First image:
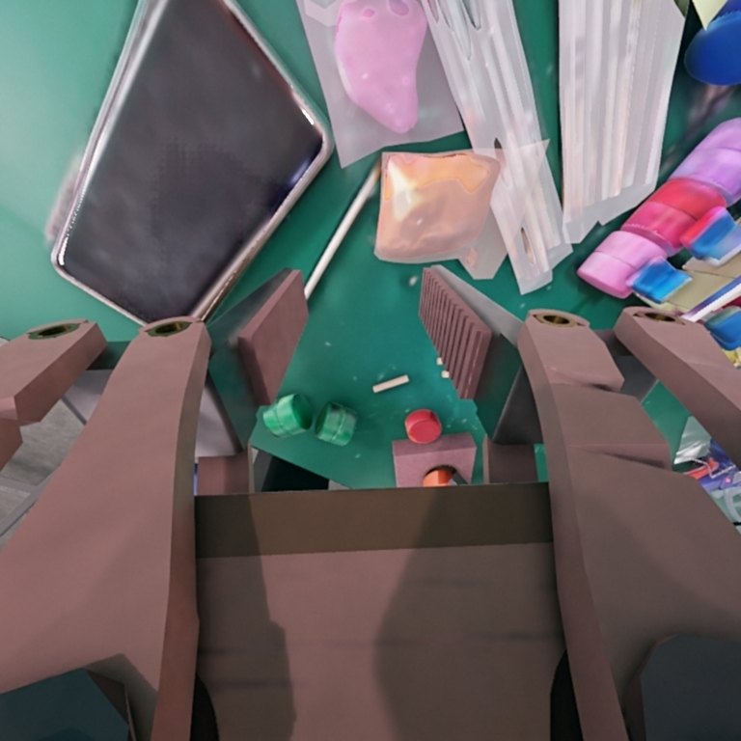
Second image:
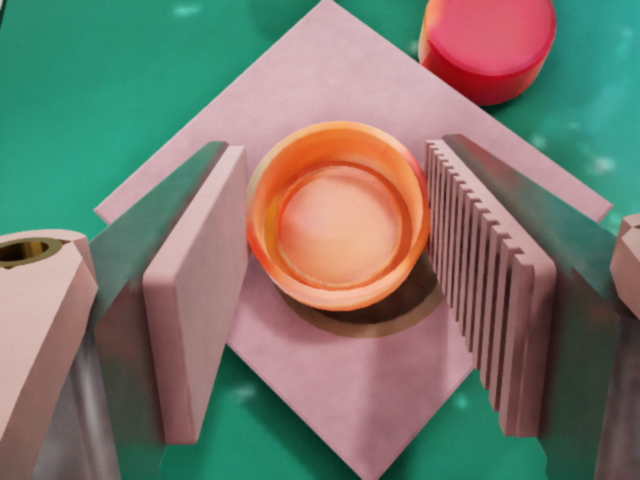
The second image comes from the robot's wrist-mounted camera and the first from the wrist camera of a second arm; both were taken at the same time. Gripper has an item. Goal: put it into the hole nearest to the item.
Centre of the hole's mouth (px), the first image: (441, 475)
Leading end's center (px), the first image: (438, 479)
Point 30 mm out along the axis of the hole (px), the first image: (449, 503)
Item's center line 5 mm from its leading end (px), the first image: (439, 484)
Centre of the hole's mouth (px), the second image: (362, 239)
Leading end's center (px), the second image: (338, 231)
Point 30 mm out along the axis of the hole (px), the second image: (362, 177)
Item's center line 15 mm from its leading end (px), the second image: (340, 203)
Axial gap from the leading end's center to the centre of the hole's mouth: 3 mm
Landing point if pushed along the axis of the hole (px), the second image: (338, 235)
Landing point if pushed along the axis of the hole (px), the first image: (437, 477)
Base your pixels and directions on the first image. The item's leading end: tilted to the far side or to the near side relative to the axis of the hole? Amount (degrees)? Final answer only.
Far side, 1°
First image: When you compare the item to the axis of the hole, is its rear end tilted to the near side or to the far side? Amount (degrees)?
Near side, 1°
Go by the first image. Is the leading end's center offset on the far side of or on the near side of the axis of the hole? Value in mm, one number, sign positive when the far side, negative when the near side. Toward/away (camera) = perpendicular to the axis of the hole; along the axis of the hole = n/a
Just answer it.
2
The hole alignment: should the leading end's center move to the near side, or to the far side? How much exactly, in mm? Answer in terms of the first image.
Near side, 2 mm
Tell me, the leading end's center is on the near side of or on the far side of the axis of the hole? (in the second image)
Far side
